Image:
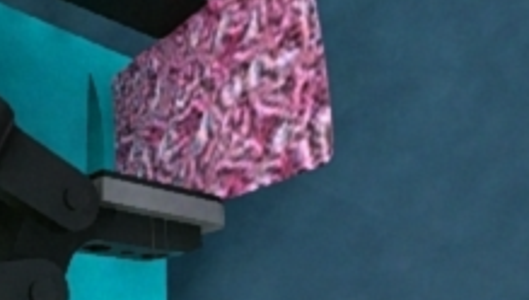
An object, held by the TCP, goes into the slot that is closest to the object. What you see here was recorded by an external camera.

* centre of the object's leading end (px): [112, 157]
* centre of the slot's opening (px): [95, 158]
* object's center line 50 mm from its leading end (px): [210, 98]
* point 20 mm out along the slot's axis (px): [136, 140]
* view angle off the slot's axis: 41.1 degrees
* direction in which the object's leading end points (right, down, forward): [-0.50, 0.31, 0.81]
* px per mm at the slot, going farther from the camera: 2.4
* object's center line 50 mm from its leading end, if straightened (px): [232, 105]
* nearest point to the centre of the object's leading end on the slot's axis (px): [101, 156]
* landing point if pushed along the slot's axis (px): [106, 159]
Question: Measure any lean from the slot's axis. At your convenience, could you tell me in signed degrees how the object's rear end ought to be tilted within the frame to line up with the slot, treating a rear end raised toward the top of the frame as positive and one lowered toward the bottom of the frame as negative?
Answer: -4.3°
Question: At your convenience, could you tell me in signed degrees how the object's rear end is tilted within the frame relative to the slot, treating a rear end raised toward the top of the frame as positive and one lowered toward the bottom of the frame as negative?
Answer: +4.3°
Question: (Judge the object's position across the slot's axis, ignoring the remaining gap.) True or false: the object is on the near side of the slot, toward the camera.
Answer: False
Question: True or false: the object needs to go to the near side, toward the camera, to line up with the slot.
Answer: True
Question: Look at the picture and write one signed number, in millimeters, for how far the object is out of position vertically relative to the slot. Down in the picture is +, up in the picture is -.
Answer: +1.7 mm
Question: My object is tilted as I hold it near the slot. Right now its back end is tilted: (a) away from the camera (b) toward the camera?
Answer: b
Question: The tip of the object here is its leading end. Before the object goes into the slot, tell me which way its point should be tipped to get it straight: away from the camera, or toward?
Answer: Toward
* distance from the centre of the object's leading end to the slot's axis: 4.7 mm
